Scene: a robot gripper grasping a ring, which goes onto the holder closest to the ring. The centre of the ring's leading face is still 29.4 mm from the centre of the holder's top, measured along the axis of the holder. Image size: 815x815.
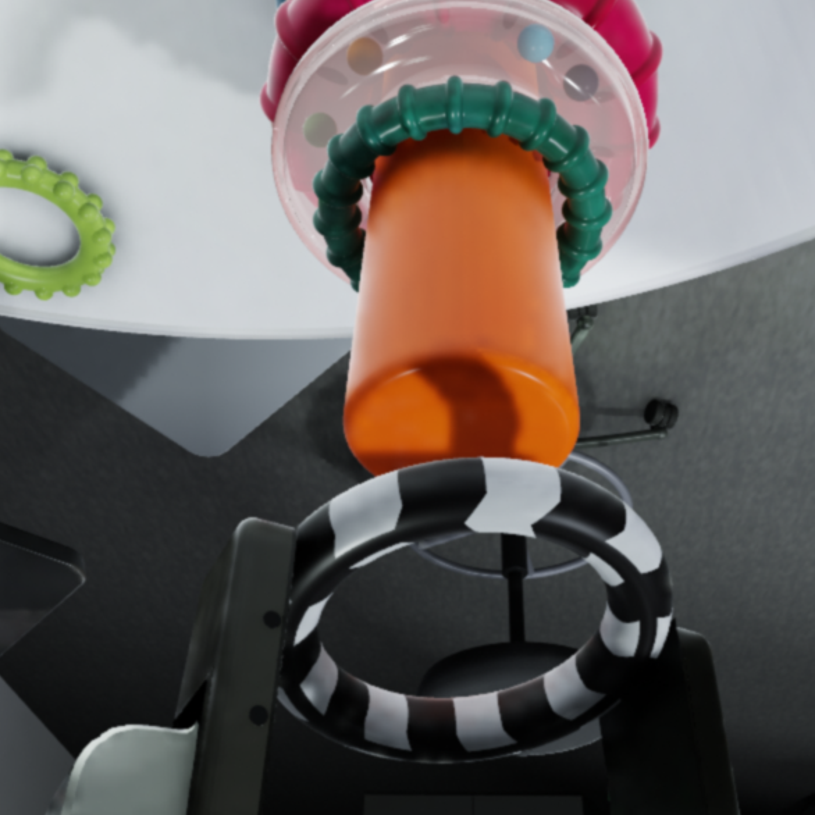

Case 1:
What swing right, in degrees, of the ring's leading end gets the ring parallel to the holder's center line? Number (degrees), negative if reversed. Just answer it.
6

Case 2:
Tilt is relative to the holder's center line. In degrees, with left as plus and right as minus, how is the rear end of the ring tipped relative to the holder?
-6°

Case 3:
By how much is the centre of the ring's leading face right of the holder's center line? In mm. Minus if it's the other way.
-0.3

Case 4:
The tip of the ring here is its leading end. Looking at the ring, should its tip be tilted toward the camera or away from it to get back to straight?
toward

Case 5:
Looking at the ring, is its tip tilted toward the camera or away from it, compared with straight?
away

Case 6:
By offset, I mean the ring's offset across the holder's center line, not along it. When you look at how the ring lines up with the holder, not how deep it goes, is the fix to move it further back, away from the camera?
Yes

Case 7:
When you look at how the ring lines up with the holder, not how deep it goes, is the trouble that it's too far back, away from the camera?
No
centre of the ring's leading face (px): [459, 595]
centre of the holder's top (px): [461, 441]
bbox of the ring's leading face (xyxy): [265, 450, 649, 710]
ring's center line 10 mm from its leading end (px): [467, 651]
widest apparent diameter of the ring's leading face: 387 px
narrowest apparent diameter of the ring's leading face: 256 px
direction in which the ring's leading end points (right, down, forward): [-0.09, -0.60, 0.80]
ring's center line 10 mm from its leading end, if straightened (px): [459, 659]
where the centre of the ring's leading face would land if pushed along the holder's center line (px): [459, 439]
